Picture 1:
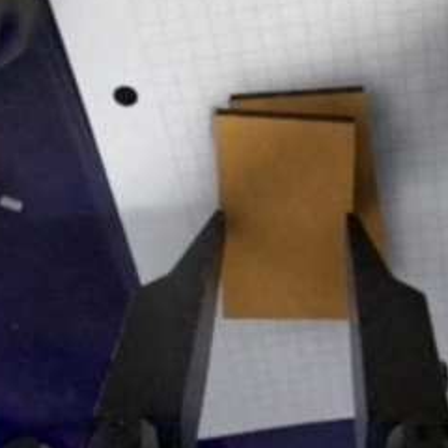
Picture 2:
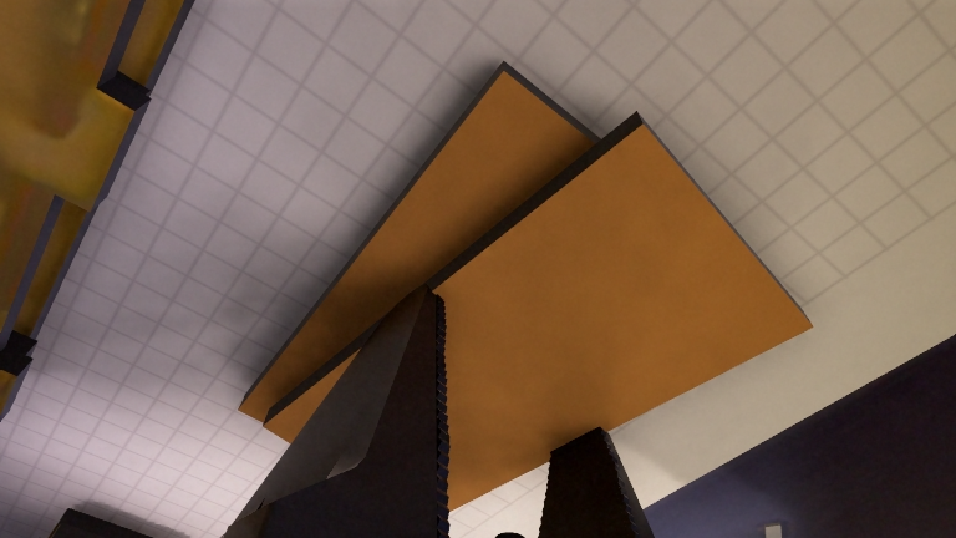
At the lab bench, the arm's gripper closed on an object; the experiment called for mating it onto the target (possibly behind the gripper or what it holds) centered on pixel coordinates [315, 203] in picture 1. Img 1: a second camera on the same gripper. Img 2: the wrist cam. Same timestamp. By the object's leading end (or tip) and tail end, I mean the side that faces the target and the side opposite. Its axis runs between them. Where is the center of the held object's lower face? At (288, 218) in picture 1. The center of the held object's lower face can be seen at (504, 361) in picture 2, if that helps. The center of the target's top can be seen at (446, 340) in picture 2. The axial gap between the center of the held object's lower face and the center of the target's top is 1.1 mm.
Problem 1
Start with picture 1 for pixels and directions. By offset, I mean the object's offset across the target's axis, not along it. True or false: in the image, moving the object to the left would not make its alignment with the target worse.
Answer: False
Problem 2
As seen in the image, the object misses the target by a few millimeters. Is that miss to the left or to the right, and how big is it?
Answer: To the left, 6.6 mm
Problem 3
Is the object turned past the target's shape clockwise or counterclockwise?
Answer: clockwise
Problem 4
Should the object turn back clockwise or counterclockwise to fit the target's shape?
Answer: counterclockwise
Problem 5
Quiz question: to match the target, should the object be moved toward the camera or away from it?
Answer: Toward it
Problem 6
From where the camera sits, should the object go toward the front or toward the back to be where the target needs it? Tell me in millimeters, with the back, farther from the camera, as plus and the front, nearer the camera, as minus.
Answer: -3.7 mm
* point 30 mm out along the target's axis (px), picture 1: (317, 306)
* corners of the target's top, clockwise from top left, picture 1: (227, 101), (372, 87), (391, 291), (267, 301)
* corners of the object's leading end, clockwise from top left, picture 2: (253, 405), (643, 108), (801, 310), (424, 508)
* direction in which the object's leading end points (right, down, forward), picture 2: [0.02, -0.59, 0.80]
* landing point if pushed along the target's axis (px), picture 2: (504, 354)
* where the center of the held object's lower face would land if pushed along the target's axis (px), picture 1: (288, 215)
